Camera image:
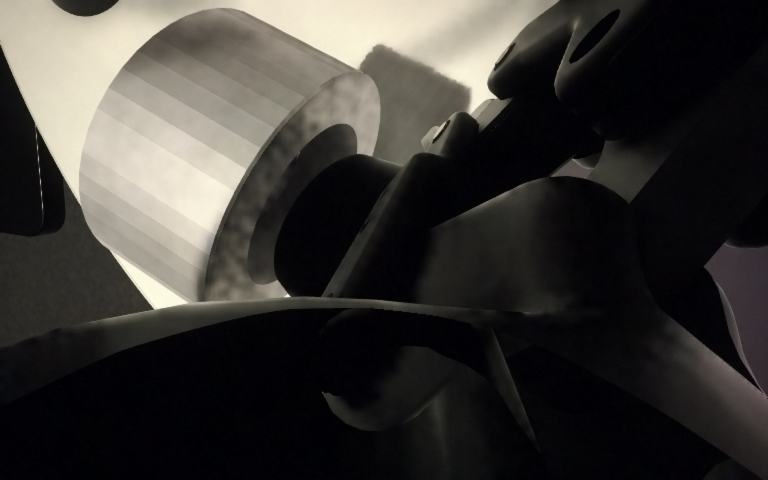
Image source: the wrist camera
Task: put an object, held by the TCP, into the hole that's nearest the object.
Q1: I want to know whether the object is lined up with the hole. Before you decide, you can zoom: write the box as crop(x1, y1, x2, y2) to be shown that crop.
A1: crop(100, 20, 440, 360)
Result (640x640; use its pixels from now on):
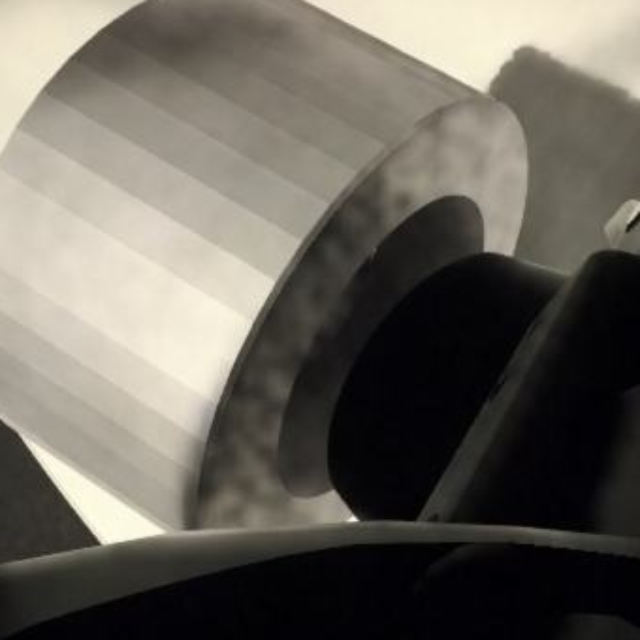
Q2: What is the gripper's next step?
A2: Swing the object's rear end 2.8° up in the image and 10.7° away from the camera, pivoting on its leading end. Move the object 0.8 mm up in the image and 3.4 mm away from the camera. Then push it straight in.
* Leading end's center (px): [431, 381]
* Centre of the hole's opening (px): [391, 351]
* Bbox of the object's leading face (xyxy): [322, 248, 522, 503]
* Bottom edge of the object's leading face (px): [351, 502]
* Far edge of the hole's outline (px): [434, 378]
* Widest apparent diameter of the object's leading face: 293 px
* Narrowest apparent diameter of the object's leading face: 139 px
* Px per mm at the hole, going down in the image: 5.9
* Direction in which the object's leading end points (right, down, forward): [-0.78, -0.51, 0.36]
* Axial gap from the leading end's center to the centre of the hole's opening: 9.8 mm
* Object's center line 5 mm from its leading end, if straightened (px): [457, 396]
